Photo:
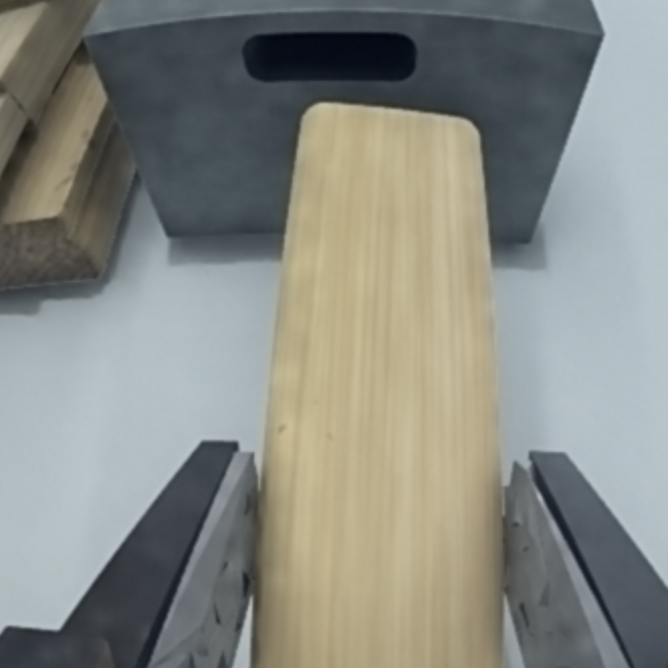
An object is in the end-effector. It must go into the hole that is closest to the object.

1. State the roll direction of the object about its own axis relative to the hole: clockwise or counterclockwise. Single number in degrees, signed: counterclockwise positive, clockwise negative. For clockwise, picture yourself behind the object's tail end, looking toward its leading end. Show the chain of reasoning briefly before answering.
Across its leading end, its midline runs from (303, 119) to (474, 138)
Matched to the hole, that would run from (303, 126) to (476, 132)
So it's rolled about 6° clockwise
Answer: -6

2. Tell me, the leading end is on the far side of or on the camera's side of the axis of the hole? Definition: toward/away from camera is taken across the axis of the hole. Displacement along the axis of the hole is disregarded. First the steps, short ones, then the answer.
Leading end at (390, 127), hole at (329, 56)
Gap along the axis ≈ 13.9 mm
Pushed straight in, it lands at (391, 78)
Its miss has a component of 17.4 px away from the camera
Scale that way ≈ 4.29 px/mm
Offset = 17.4 / 4.29 = 4.1 mm
Answer: far side

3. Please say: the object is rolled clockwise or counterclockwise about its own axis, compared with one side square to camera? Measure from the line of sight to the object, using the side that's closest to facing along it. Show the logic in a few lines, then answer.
Across its leading end, its midline runs from (303, 119) to (474, 138)
Square to the camera, that would run from (303, 127) to (476, 131)
So it's rolled about 7° clockwise
Answer: clockwise

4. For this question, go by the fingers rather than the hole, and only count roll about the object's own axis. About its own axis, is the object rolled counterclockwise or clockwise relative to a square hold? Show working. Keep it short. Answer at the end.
Across its leading end, its midline runs from (303, 119) to (474, 138)
Square in the fingers, that would run from (303, 125) to (476, 132)
So it's rolled about 5° clockwise
Answer: clockwise
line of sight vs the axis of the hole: 36°
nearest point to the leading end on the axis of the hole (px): (322, 104)
